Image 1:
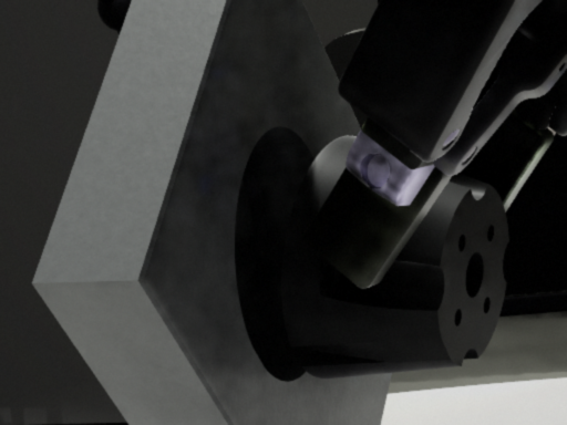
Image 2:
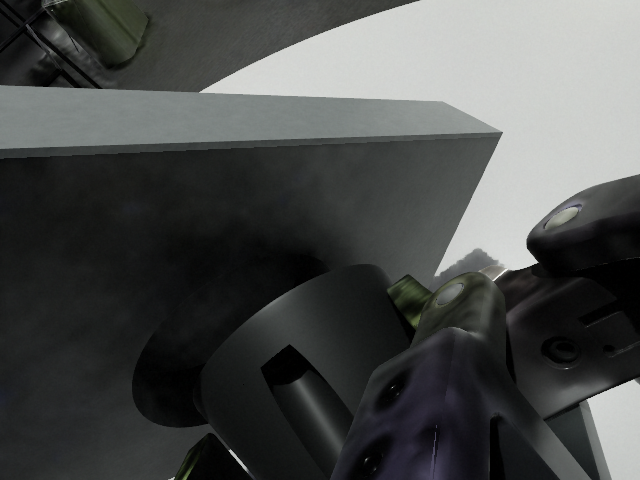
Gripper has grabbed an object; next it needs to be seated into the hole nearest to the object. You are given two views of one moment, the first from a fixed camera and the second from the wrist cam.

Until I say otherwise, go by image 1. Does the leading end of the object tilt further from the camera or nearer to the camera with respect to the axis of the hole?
Further

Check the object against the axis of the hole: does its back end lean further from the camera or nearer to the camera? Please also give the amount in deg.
Nearer, 5 deg

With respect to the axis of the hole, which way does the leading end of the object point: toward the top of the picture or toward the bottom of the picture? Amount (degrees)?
Up, 8 deg

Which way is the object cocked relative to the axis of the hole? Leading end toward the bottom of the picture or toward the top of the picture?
Up

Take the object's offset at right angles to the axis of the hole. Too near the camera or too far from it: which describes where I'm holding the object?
Too far from it.

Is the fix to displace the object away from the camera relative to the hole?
No

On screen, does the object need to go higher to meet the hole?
Yes

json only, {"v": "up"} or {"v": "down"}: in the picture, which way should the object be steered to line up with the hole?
{"v": "up"}
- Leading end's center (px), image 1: [338, 257]
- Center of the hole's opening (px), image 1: [286, 253]
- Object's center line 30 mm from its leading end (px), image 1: [445, 271]
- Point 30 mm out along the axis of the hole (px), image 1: [398, 250]
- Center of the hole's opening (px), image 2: [248, 346]
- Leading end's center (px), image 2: [299, 343]
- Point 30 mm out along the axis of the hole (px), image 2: [306, 431]
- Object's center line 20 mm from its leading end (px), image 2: [340, 405]
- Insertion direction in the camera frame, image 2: [-0.57, -0.56, 0.60]
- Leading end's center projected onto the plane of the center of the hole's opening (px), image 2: [281, 321]
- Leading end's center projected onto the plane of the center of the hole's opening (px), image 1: [304, 258]
